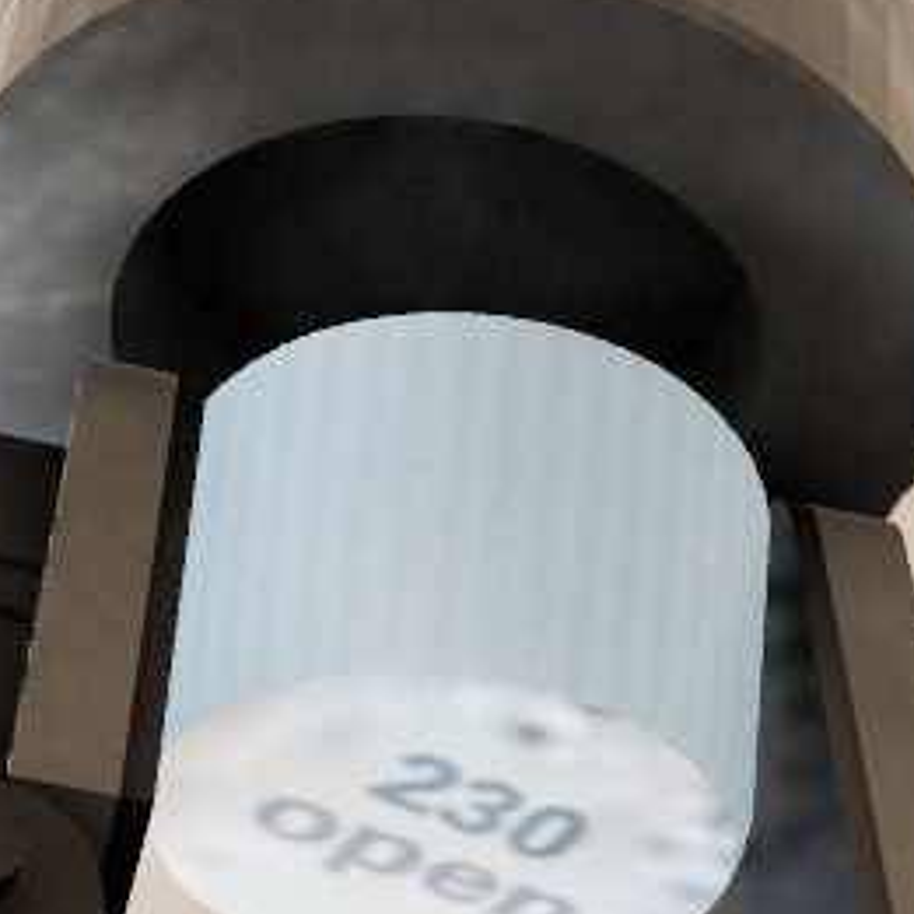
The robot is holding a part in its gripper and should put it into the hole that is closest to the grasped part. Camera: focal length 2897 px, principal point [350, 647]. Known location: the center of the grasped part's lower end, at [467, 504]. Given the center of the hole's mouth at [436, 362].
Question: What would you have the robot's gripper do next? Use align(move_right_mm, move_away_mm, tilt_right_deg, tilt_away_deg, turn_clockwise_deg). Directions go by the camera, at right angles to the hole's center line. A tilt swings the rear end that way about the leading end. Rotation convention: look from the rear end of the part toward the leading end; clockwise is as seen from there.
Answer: align(-2.5, -8.2, -1, -3, 0)

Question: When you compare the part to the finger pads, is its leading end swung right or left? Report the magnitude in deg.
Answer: 0 deg

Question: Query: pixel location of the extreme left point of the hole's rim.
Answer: [109, 328]

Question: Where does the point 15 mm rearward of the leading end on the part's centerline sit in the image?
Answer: [448, 724]

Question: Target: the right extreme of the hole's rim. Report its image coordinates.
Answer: [765, 397]

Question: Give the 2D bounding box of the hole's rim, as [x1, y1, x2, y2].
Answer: [111, 115, 768, 569]

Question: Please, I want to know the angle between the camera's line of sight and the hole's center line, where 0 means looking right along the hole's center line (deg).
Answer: 47

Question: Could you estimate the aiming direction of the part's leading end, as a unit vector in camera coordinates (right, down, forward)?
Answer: [0.09, -0.82, 0.56]

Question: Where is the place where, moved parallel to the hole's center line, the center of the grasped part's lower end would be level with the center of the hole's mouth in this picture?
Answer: [471, 463]

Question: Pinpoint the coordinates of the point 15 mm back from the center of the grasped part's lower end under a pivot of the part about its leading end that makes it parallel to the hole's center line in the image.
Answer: [445, 717]
